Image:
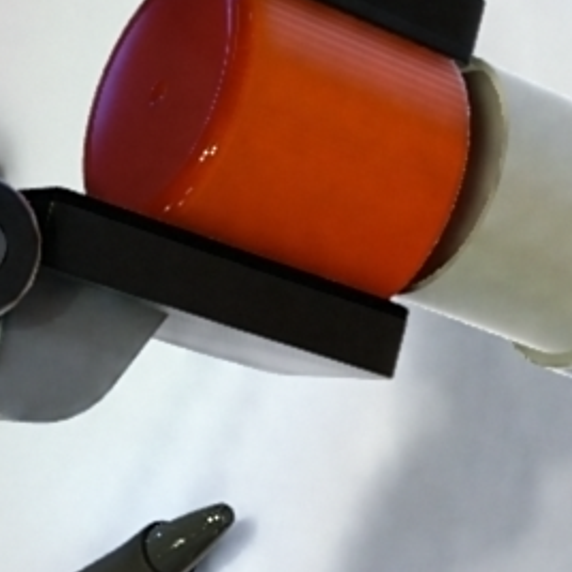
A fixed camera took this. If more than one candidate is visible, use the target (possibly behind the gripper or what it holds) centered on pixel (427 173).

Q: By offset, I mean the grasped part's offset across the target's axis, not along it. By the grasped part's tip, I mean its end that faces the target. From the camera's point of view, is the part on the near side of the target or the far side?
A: The far side.
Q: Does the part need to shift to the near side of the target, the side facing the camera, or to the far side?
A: near
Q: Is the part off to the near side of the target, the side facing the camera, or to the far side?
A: far
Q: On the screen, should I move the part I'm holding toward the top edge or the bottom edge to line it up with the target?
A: top
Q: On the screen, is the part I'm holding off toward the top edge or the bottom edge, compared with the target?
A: bottom
